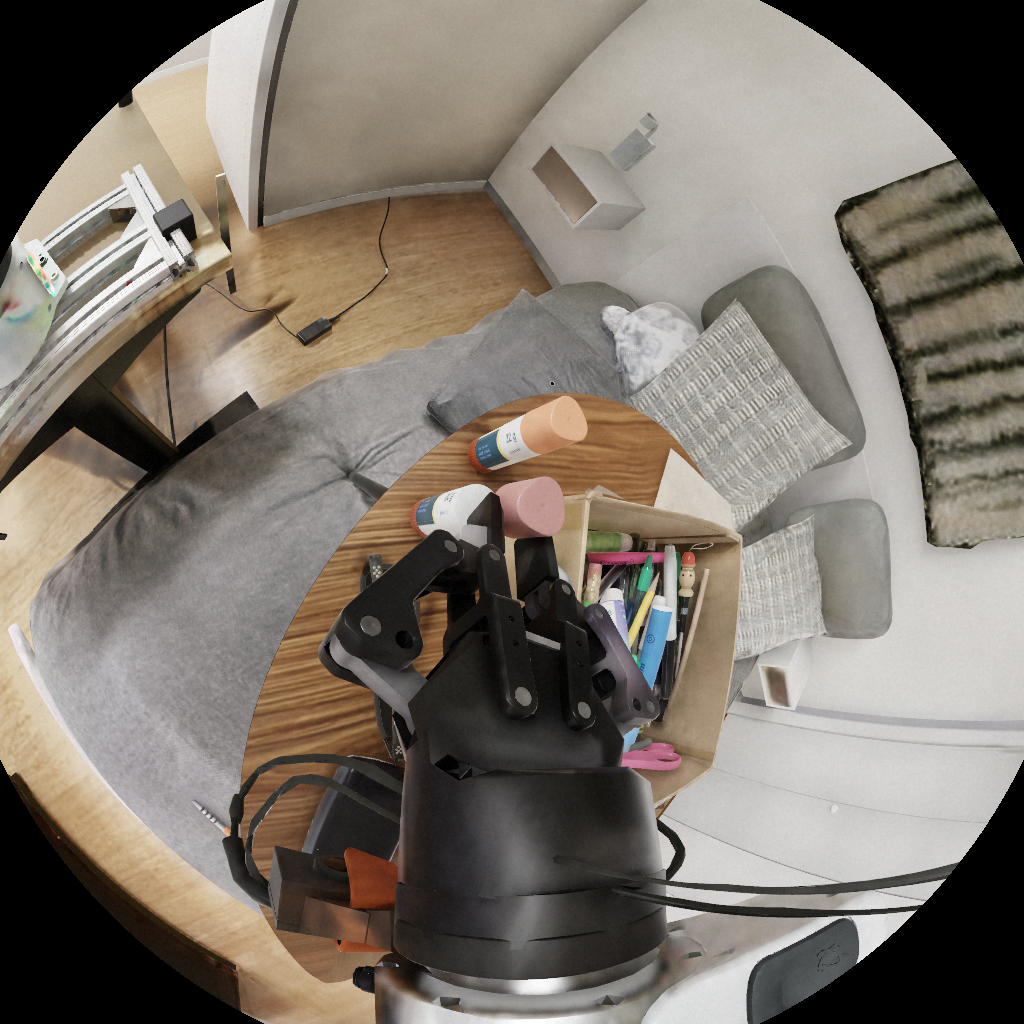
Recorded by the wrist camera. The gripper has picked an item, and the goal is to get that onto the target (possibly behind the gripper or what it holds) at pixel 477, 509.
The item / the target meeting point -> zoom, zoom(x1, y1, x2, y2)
zoom(420, 410, 580, 570)
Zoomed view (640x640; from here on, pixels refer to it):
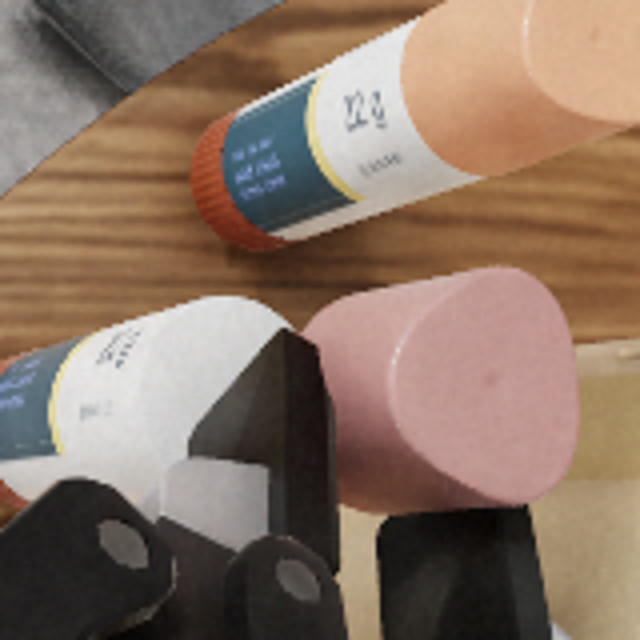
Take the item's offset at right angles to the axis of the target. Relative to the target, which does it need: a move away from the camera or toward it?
toward
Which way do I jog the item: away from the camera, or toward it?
toward
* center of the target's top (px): (231, 397)
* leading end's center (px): (380, 403)
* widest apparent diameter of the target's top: 205 px
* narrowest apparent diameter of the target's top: 181 px
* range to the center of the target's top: 20.5 cm
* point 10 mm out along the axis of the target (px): (267, 391)
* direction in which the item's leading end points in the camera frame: [-0.52, 0.08, 0.85]
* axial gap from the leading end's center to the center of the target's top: 0.019 m
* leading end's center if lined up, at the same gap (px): (302, 385)
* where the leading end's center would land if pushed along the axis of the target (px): (305, 413)
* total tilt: 0 degrees
